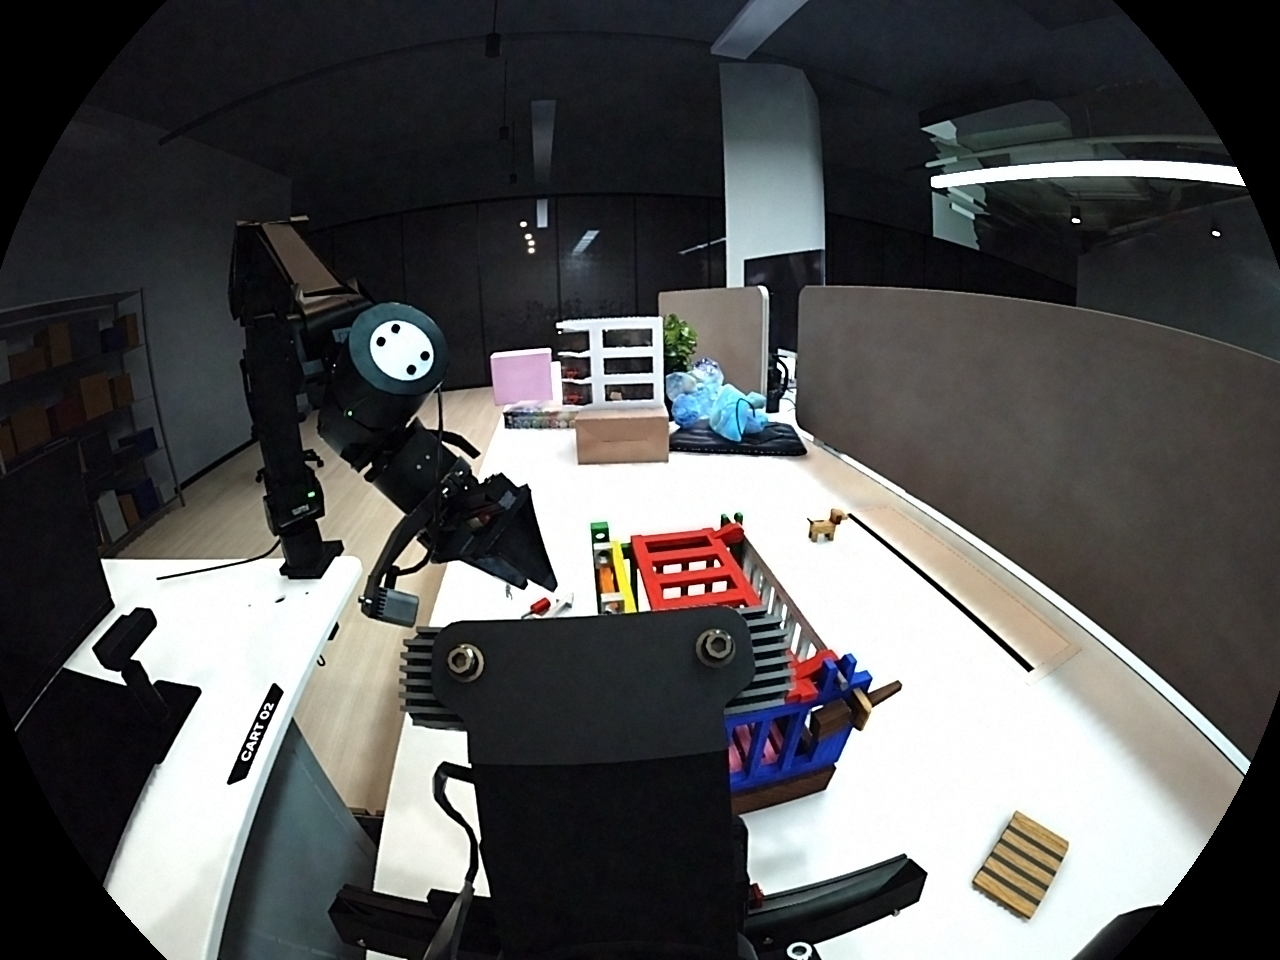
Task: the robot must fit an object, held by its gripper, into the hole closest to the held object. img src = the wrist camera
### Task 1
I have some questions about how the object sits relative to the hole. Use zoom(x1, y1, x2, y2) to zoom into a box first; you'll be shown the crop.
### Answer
zoom(560, 550, 660, 650)
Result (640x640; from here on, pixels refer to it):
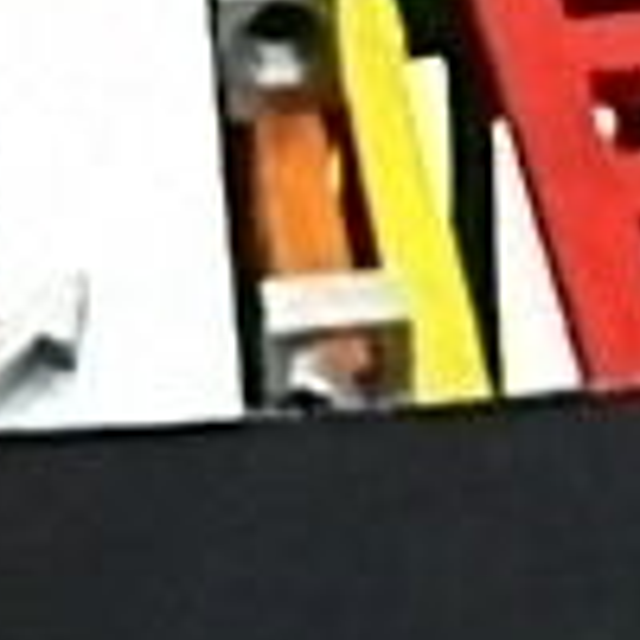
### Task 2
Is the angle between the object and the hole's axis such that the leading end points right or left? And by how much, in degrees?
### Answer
Can't tell exactly from this view: probably between 21 deg left and 9 deg right. I'd look again from closer, or from another side.
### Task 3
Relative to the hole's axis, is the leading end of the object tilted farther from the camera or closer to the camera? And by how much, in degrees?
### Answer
Unclear from this view: probably between 22 deg closer and 9 deg farther. I'd look again from closer, or from another side.
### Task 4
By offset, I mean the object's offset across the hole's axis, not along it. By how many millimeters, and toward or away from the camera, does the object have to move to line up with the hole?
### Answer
5 mm away from the camera.
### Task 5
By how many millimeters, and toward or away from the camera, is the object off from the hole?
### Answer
5 mm toward the camera.
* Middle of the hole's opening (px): (344, 379)
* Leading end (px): (305, 367)
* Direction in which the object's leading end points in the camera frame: [-0.08, -0.45, 0.89]
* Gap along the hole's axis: 4 mm
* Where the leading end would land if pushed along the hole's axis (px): (301, 345)
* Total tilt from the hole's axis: 7 deg
